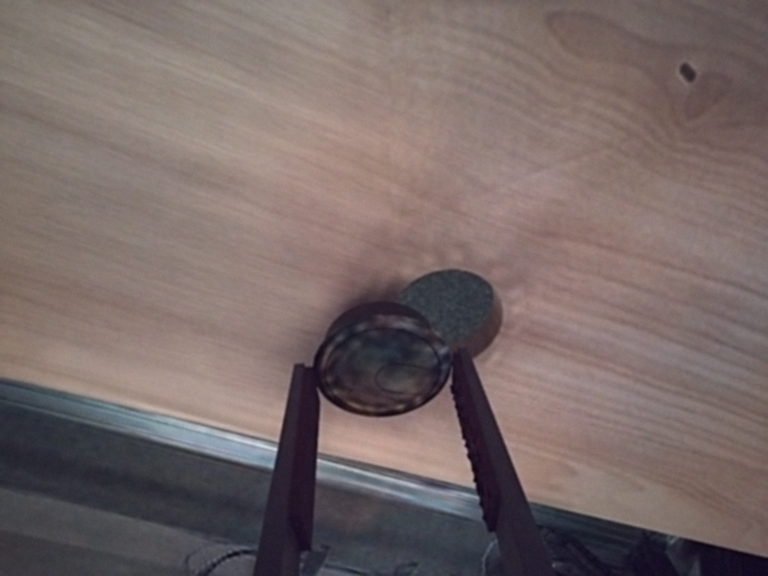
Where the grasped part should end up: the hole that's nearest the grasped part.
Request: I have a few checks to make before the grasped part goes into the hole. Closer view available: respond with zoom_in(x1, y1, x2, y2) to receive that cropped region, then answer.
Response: zoom_in(150, 80, 620, 550)
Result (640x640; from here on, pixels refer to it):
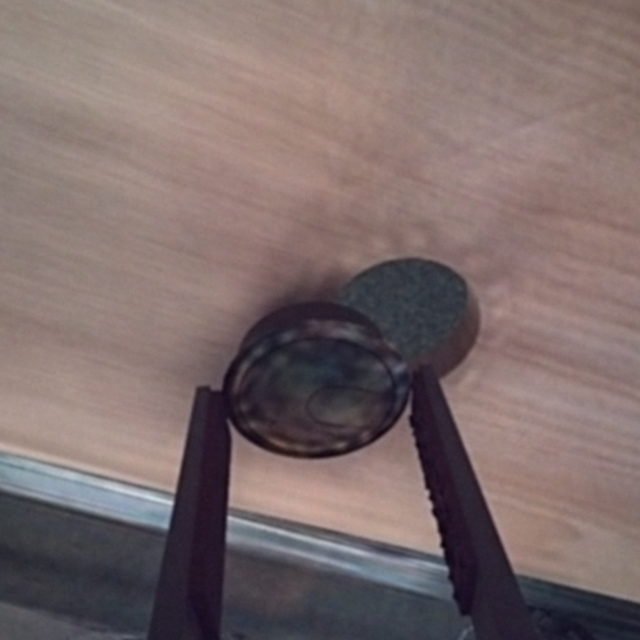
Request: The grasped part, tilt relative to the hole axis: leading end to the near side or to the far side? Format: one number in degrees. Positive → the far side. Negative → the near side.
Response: -6
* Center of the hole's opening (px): (403, 328)
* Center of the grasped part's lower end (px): (313, 362)
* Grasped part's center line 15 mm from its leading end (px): (316, 400)
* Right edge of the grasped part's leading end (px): (388, 349)
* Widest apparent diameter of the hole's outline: 155 px
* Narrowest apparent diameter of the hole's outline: 128 px
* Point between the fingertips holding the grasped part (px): (317, 405)
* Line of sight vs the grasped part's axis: 41 degrees
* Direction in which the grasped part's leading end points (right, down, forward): [-0.06, -0.56, 0.82]
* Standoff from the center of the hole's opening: 9 mm
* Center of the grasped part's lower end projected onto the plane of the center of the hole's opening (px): (311, 343)
